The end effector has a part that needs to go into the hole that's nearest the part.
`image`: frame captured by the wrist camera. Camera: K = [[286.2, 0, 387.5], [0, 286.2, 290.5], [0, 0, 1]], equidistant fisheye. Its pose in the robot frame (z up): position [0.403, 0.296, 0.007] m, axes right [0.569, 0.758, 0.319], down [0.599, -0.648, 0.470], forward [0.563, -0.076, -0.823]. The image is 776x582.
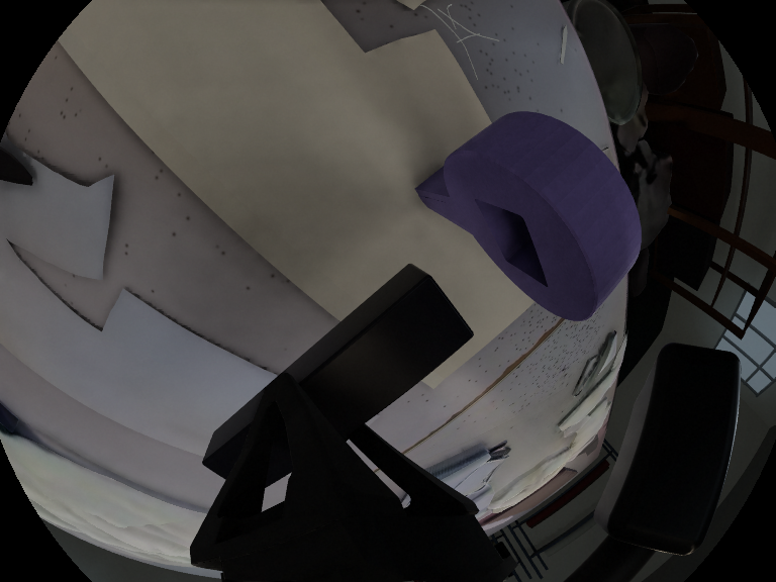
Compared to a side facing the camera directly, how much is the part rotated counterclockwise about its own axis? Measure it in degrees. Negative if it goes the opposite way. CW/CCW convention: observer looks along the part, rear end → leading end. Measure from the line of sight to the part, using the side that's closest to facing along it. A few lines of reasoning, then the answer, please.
Across its leading end, its midline runs from (419, 266) to (462, 323)
Square to the camera, that would run from (416, 266) to (468, 327)
So it's rolled about 28° clockwise
Answer: -28

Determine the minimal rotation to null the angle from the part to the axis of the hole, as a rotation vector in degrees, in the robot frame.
[3, 0, 2]

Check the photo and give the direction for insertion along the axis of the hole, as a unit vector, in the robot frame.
[0.00, 1.00, 0.00]

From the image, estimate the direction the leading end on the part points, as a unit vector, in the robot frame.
[0.03, 1.00, -0.05]

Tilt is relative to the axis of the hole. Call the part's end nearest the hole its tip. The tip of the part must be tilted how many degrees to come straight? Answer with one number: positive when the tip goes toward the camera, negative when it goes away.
+3°

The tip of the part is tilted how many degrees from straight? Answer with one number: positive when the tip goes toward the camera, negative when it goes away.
-3°

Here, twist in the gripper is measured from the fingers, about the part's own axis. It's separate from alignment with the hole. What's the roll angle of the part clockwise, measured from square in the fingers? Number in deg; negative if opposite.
-15

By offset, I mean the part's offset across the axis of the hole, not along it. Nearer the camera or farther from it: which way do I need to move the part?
Nearer the camera.

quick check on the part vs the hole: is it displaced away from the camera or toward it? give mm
away from the camera, 15.8 mm

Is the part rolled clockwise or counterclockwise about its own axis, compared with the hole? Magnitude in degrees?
Counterclockwise, 13°

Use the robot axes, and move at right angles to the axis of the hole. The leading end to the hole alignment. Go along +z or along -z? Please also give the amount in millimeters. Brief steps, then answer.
Move toward the bottom of the picture ≈ 2.4 mm, along [0.73, 0.00, 0.68]
Move to the far side ≈ -15.8 mm, along [0.68, 0.00, -0.73]
z: 2.4 × 0.68 + -15.8 × -0.73 = 13.2 mm
Answer: +z, 13.2 mm

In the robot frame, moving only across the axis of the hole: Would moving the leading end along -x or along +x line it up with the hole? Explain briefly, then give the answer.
Move toward the bottom of the picture ≈ 2.4 mm, along [0.73, 0.00, 0.68]
Move to the far side ≈ -15.8 mm, along [0.68, 0.00, -0.73]
x: 2.4 × 0.73 + -15.8 × 0.68 = -9.0 mm
Answer: -x
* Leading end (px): (442, 297)
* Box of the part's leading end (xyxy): [410, 261, 476, 335]
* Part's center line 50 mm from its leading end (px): (353, 371)
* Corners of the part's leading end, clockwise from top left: (410, 261), (430, 273), (476, 335), (451, 313)
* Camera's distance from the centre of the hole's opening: 11.3 cm
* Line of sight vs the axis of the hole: 69°
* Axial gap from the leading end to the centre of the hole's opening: 33.6 mm
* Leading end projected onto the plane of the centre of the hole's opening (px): (499, 246)
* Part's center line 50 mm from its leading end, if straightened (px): (354, 369)
